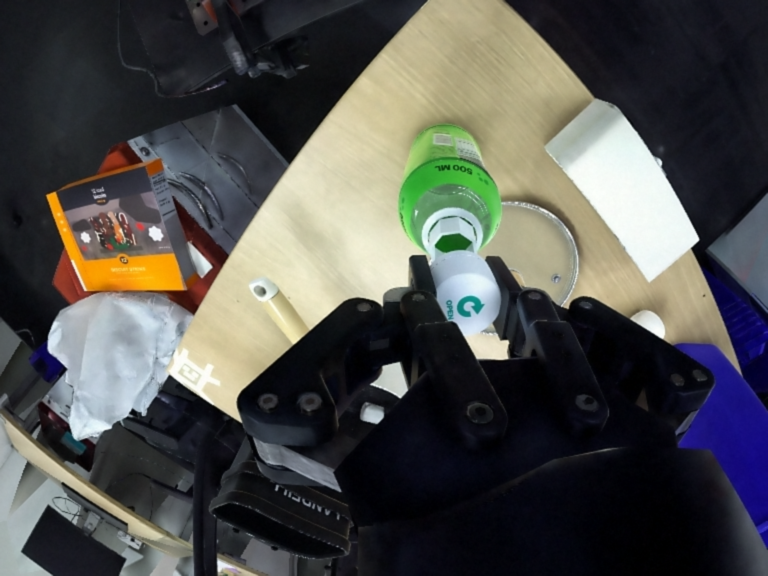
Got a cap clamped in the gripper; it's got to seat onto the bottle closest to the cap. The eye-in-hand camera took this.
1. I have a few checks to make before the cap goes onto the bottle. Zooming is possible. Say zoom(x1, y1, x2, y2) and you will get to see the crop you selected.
zoom(370, 190, 520, 340)
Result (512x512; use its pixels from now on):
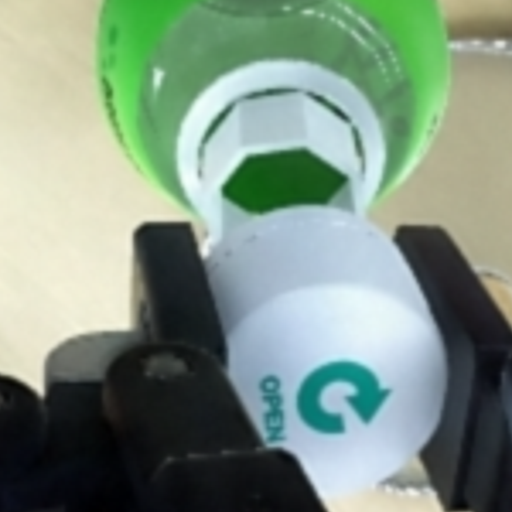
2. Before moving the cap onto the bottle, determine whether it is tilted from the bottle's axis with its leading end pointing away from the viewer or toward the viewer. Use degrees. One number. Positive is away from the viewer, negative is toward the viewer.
2
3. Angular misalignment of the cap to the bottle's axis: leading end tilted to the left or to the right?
Left
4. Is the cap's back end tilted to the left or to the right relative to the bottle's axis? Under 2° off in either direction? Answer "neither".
Right
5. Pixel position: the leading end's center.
(299, 310)
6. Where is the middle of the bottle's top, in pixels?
(286, 214)
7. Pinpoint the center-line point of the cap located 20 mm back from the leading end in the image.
(328, 396)
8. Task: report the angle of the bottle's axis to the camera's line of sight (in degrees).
28°
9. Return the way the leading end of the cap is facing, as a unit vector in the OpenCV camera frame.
[0.00, -0.50, 0.86]
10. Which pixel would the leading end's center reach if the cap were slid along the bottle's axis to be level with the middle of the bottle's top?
(291, 216)
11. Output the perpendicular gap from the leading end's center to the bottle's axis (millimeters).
1 mm
